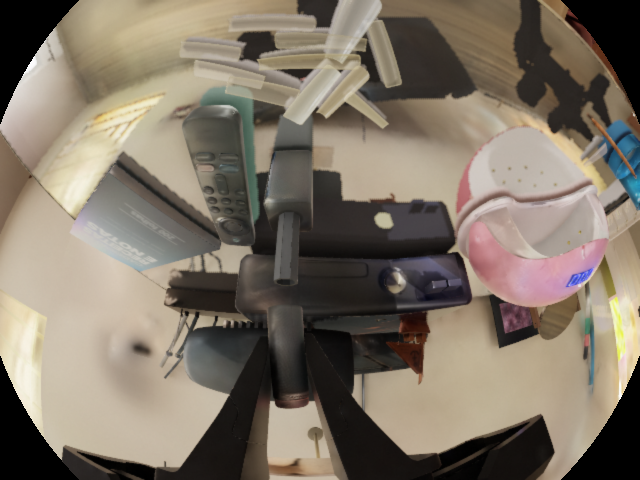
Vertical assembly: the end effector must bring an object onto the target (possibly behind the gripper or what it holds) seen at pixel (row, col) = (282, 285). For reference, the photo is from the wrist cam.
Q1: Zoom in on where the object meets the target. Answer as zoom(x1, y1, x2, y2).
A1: zoom(210, 230, 380, 400)
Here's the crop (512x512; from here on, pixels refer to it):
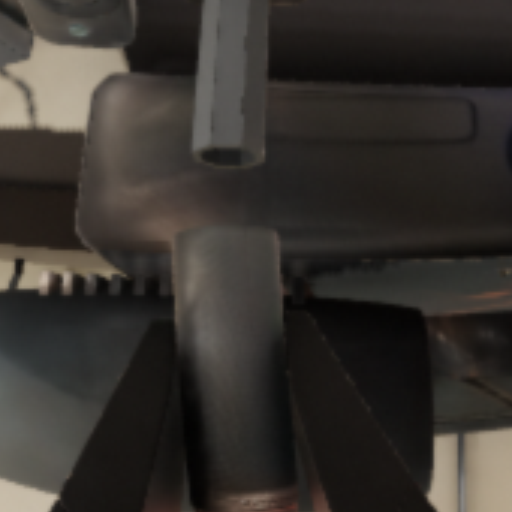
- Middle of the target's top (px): [228, 157]
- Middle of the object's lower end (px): [224, 237]
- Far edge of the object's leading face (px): [224, 247]
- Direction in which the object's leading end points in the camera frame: [-0.10, -0.87, 0.48]
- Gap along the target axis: 14 mm
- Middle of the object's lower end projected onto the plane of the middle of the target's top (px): [227, 153]

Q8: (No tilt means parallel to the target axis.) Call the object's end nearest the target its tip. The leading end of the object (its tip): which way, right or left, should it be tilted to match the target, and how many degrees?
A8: Right, 5°

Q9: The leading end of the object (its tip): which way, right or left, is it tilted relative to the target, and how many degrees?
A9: Left, 5°

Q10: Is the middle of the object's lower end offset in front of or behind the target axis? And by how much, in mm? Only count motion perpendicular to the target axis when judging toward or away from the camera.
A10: In front, 2 mm
